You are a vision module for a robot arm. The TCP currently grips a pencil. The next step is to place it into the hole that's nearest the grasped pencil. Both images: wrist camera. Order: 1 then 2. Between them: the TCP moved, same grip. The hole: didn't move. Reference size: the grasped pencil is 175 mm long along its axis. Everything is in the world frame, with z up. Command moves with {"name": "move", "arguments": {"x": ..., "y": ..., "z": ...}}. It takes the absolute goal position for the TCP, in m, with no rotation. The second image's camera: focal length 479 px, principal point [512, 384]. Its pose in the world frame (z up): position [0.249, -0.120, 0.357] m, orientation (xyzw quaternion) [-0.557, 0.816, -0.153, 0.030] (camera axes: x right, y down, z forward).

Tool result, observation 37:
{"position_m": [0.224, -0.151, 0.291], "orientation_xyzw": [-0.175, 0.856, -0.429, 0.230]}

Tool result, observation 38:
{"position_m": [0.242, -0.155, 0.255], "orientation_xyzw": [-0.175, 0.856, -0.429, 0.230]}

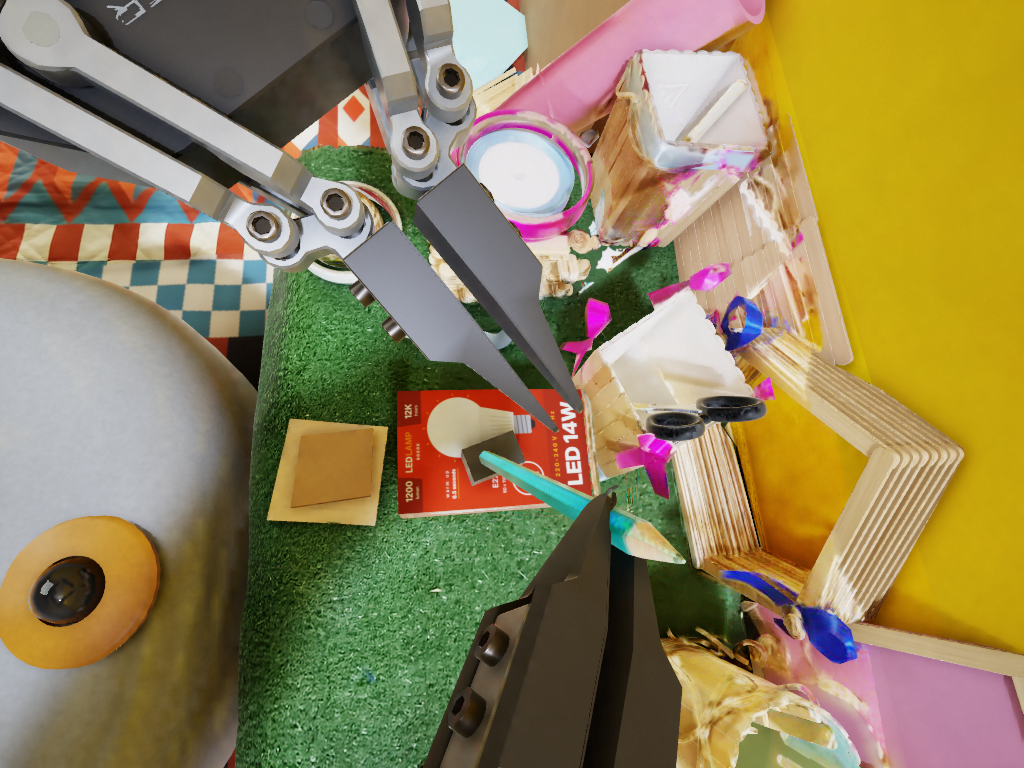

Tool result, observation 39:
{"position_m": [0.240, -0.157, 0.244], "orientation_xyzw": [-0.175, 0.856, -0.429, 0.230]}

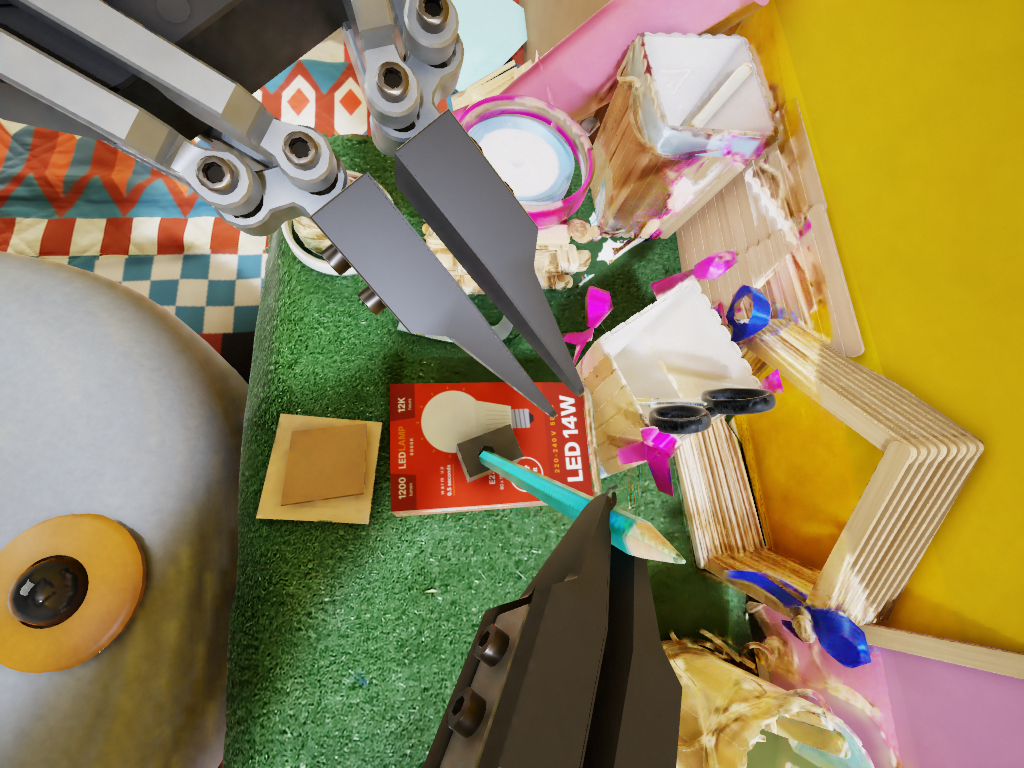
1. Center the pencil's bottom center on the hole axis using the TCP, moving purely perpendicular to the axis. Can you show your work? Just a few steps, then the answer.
Now at [0.240, -0.157, 0.244]
Move by [0.002, -0.001, 0.000]
x: 0.240 + 0.002 = 0.242
y: -0.157 - 0.001 = -0.158
z: 0.244 + 0.000 = 0.244
Answer: {"name": "move", "arguments": {"x": 0.242, "y": -0.158, "z": 0.244}}

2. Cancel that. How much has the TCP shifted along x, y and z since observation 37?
[0.016, -0.006, -0.047]
